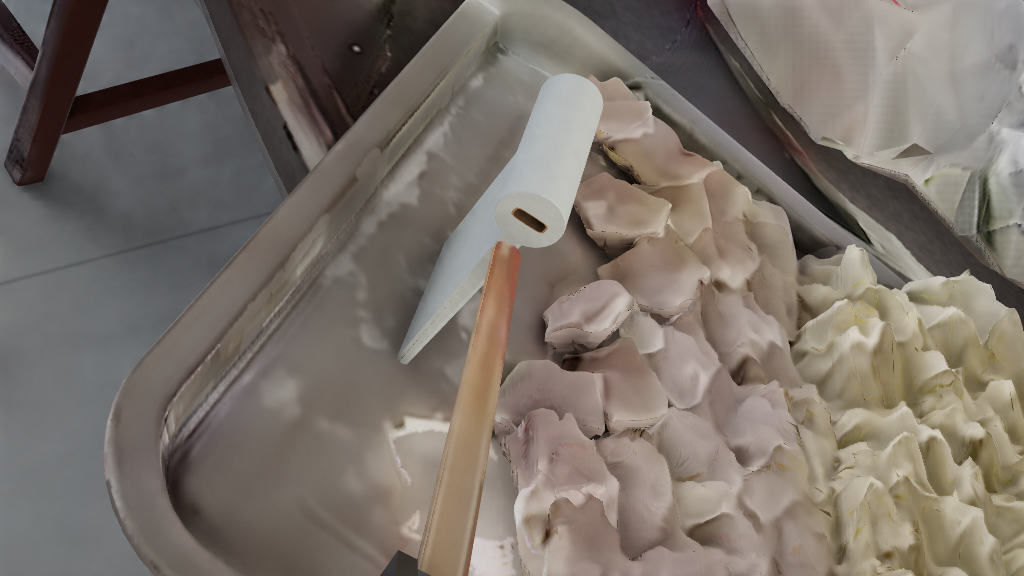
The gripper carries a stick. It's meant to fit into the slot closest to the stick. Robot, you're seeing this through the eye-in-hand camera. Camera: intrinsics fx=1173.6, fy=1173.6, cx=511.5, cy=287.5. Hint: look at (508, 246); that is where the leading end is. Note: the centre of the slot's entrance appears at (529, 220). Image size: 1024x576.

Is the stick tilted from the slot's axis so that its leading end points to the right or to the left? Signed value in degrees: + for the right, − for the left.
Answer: -5
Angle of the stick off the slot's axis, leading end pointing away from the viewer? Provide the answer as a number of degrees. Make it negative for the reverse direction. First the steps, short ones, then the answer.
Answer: If it were straight, the stick would be seen about 44° from end-on
It's seen about 37° from end-on
Its tail end leans 44 - 37 = 7° toward the viewer, so its leading end points away from the viewer
Answer: +7
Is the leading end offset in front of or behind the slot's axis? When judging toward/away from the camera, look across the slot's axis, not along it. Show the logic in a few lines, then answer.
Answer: Leading end at (508, 246), slot at (529, 220)
Gap along the axis ≈ 7.4 mm
Pushed straight in, it lands at (516, 225)
Its miss has a component of 9.3 px away from the viewer
Scale that way ≈ 3.2 px/mm
Offset = 9.3 / 3.2 = 2.9 mm
Answer: behind
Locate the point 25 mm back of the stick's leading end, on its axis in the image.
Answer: (494, 316)
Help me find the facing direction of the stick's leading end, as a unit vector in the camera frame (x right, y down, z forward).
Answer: [0.12, -0.61, 0.78]
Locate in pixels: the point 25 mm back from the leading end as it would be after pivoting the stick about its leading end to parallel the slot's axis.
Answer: (480, 324)
